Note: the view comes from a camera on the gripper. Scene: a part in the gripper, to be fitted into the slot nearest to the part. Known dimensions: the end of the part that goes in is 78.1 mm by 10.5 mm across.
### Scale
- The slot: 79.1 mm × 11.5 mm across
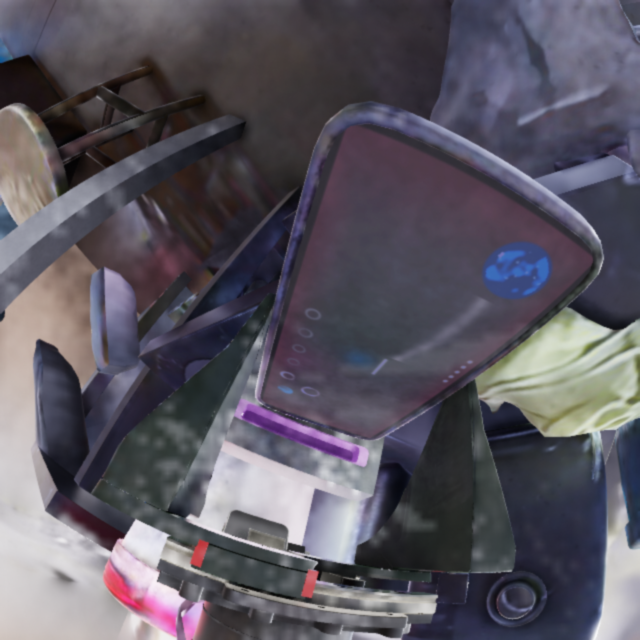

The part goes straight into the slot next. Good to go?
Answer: No. Swing the part's back end 3° to the right and 5° toward the top of the picture, pivoting on its leading end. Turn it 2° clockwise, as seen from its back end. Move the part 5.2 mm to the left and 7.2 mm toward the bottom of the picture. Then push it straight in.
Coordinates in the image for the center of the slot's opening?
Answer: (302, 434)
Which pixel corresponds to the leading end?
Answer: (316, 417)
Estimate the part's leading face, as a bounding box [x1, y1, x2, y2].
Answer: [263, 392, 366, 440]
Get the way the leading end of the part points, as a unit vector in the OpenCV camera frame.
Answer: [-0.25, 0.55, 0.80]
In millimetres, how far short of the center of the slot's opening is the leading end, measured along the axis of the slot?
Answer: 12.8 mm
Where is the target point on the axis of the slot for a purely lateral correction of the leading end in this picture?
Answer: (307, 427)
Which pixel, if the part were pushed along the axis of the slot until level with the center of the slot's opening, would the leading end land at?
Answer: (310, 424)
